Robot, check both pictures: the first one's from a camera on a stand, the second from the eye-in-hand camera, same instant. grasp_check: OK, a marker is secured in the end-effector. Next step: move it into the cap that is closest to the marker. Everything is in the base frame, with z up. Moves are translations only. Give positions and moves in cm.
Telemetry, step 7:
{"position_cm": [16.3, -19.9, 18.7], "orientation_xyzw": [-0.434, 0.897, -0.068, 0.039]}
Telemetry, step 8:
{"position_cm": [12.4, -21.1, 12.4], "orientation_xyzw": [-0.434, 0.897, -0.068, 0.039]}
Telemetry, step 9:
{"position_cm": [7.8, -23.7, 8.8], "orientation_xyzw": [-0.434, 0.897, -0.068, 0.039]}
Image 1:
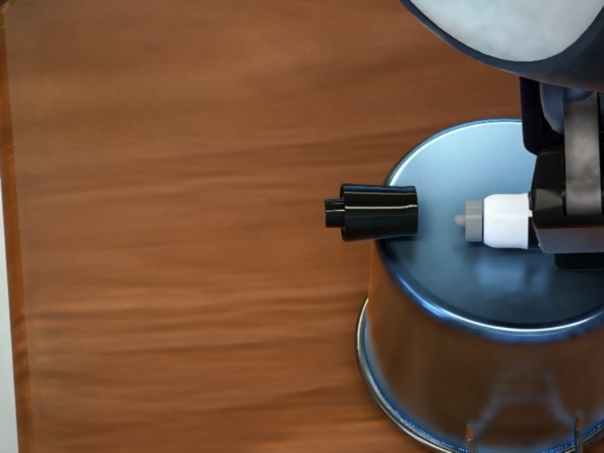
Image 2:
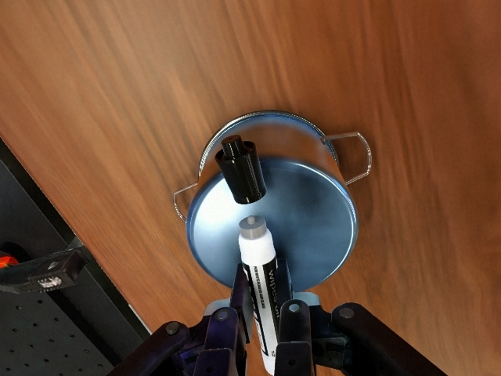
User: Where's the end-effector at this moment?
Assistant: [7.8, -23.7, 8.8]

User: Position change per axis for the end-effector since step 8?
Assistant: [-4.6, -2.6, -3.6]
